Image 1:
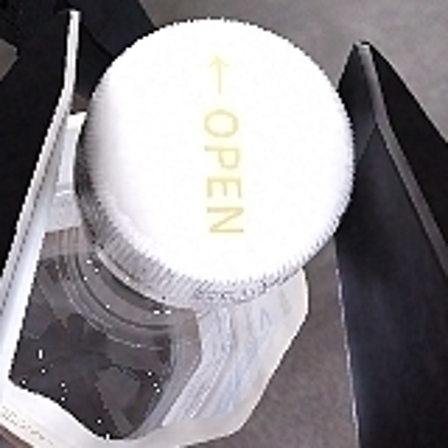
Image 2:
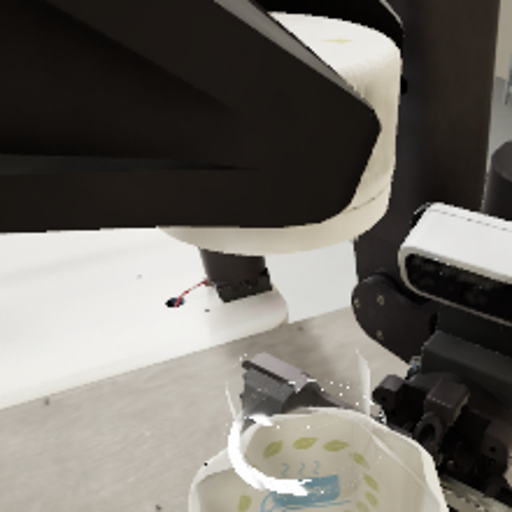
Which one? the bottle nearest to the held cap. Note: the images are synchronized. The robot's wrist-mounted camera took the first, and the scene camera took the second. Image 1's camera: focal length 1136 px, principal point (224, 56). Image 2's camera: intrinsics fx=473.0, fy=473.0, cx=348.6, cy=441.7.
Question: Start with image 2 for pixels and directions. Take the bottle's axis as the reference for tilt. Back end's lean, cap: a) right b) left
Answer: a
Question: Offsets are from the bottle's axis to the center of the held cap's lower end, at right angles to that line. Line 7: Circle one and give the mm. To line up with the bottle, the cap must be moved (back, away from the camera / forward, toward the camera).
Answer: Forward, toward the camera, 0.8 mm
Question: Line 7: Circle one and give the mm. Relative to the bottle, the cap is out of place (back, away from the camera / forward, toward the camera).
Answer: Back, away from the camera, 0.8 mm
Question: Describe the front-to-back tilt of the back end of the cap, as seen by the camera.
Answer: Leaning toward the camera
